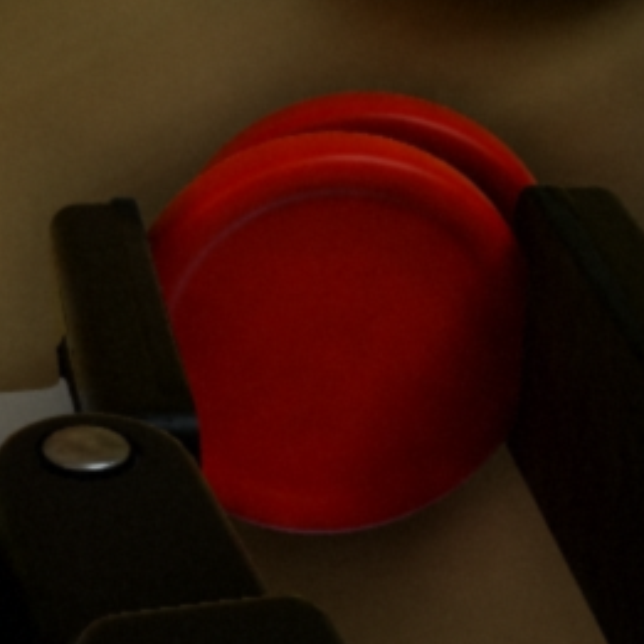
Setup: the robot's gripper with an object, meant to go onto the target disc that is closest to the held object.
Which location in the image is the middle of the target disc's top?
x=364, y=301
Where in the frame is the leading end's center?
x=320, y=321
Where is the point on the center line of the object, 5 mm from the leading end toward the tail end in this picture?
x=331, y=348
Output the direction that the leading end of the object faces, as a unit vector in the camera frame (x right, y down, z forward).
[-0.01, -0.34, 0.94]
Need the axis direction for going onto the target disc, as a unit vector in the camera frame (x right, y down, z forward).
[0.11, -0.33, 0.94]
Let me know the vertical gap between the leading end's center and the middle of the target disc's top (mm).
4
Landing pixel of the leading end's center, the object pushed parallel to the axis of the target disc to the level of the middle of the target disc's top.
x=317, y=300
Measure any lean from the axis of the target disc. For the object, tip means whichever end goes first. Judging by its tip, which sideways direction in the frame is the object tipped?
Left
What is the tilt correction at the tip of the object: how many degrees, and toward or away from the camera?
2° away from the camera
